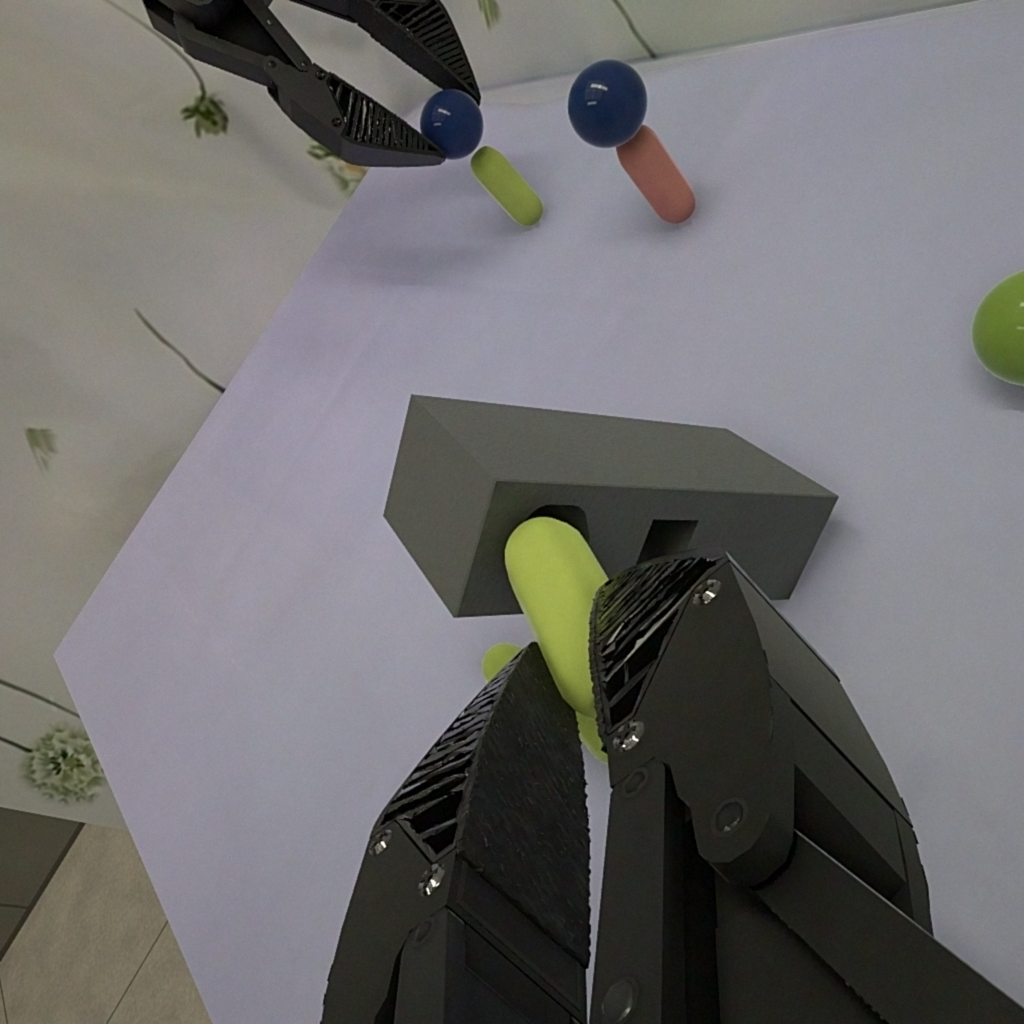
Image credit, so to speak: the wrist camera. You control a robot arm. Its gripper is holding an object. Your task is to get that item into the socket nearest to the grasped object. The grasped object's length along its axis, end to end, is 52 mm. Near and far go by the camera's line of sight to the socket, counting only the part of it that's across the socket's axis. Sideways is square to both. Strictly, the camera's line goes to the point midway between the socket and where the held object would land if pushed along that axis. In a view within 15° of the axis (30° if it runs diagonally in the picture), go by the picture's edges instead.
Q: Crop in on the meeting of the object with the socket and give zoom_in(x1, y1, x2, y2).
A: zoom_in(400, 400, 650, 650)
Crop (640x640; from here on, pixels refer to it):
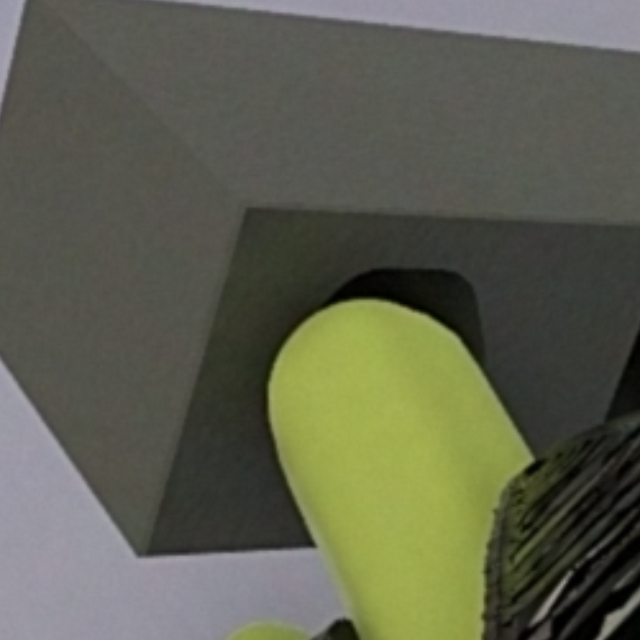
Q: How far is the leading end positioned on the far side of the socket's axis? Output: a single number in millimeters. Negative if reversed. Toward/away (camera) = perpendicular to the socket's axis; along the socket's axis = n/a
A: -8.4
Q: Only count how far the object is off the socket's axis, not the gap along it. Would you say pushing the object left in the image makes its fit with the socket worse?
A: Yes
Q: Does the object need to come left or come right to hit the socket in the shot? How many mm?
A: Right, 1.1 mm
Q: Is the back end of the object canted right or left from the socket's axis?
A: Left
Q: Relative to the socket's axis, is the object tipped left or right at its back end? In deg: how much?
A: 11 deg left
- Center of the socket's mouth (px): (379, 375)
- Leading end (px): (344, 354)
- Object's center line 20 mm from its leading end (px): (416, 491)
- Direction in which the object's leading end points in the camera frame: [-0.29, -0.58, 0.76]
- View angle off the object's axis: 43 deg
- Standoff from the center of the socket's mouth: 3.1 mm
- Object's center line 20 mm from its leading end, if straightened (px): (452, 467)
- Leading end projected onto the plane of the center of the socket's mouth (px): (329, 338)
